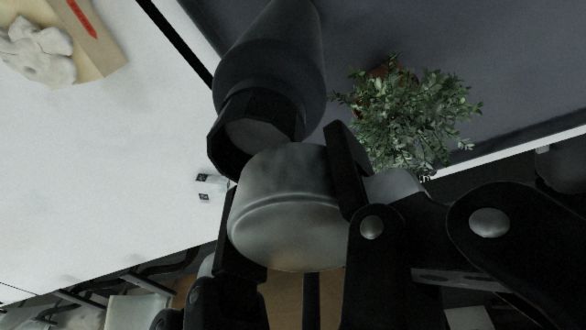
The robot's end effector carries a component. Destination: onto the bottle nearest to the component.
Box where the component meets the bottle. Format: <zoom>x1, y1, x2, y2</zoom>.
<zoom>140, 0, 470, 330</zoom>
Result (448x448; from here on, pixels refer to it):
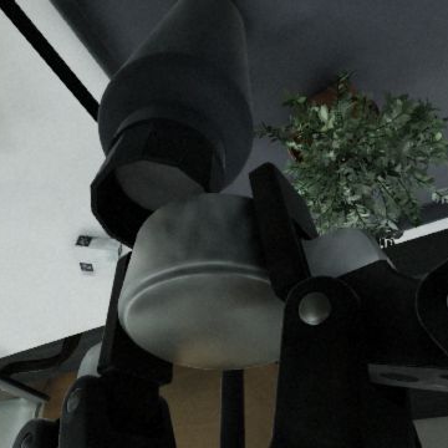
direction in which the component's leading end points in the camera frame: [0.05, -0.68, 0.73]
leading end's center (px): (217, 257)

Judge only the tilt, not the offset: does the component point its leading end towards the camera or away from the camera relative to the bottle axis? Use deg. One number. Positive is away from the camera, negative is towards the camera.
-1
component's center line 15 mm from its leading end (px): (216, 299)
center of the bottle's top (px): (154, 211)
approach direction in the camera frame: [0.07, -0.67, 0.74]
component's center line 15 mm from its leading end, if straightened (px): (215, 299)
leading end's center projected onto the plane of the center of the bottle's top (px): (219, 221)
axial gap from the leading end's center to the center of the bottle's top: 16.6 mm
